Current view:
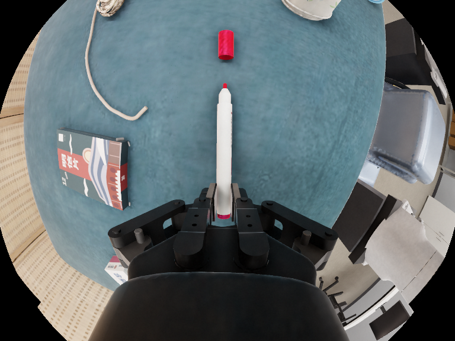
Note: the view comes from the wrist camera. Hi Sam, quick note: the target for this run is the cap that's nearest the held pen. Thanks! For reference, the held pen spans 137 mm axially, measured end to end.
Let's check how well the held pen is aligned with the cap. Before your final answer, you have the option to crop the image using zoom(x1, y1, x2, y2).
zoom(180, 30, 280, 130)
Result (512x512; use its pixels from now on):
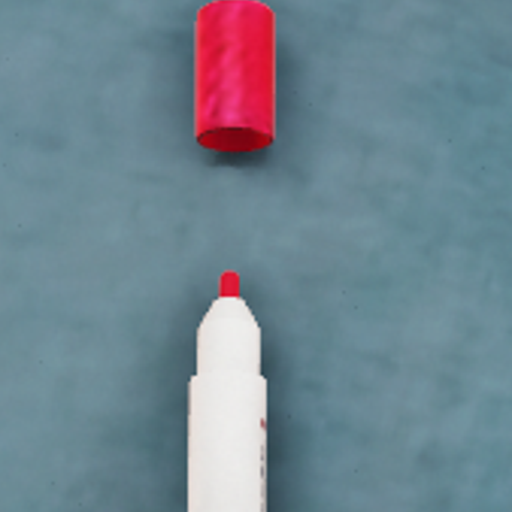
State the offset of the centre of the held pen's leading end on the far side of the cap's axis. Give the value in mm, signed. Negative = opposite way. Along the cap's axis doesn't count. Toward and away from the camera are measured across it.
+2.1
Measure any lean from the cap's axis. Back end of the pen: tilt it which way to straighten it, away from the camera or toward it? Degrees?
Away from the camera, 15.6°
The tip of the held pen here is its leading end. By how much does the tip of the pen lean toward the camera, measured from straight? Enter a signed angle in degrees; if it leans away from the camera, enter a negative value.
-15.6°
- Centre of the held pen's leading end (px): (229, 272)
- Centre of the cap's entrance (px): (235, 140)
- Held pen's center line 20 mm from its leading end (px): (228, 362)
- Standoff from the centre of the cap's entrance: 28.6 mm
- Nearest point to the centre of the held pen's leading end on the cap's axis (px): (234, 270)
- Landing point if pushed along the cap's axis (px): (230, 143)
